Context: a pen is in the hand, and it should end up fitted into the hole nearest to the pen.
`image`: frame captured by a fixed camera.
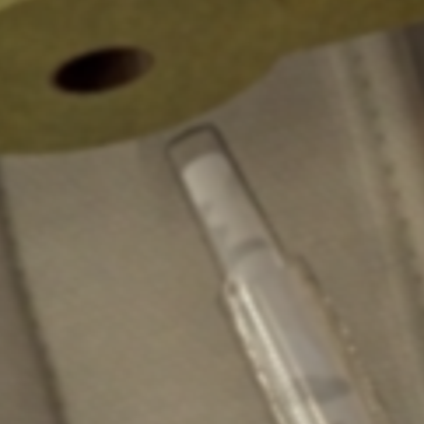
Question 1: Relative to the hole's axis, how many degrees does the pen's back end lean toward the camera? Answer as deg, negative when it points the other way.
-2
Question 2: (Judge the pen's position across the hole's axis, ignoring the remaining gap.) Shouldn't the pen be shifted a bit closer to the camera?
Yes
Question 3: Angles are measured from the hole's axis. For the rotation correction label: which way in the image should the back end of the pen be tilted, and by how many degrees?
Left, 12°
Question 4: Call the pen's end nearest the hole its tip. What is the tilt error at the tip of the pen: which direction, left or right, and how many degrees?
Left, 12°
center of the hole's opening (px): [100, 71]
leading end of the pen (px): [188, 137]
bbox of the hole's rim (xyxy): [54, 48, 147, 92]
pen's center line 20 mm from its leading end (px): [278, 316]
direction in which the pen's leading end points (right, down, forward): [-0.43, -0.86, 0.26]
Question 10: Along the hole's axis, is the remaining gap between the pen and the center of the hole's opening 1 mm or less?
no
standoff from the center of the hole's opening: 6.0 mm
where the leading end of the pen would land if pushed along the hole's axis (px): [174, 81]
